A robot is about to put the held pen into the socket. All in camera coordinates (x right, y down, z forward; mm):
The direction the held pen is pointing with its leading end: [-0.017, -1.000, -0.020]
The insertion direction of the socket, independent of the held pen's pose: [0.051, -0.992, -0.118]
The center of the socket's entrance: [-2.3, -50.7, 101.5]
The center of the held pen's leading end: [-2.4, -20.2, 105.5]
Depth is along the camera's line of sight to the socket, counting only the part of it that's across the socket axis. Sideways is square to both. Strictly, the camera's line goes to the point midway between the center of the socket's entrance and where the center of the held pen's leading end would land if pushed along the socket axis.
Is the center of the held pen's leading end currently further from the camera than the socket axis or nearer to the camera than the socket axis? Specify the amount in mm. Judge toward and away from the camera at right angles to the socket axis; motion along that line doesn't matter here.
0 mm
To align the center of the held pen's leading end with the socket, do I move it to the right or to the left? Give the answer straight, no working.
Left
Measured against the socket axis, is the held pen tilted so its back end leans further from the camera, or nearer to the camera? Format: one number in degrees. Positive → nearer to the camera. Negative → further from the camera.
6
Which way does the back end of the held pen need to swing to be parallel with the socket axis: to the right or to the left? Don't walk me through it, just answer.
Left
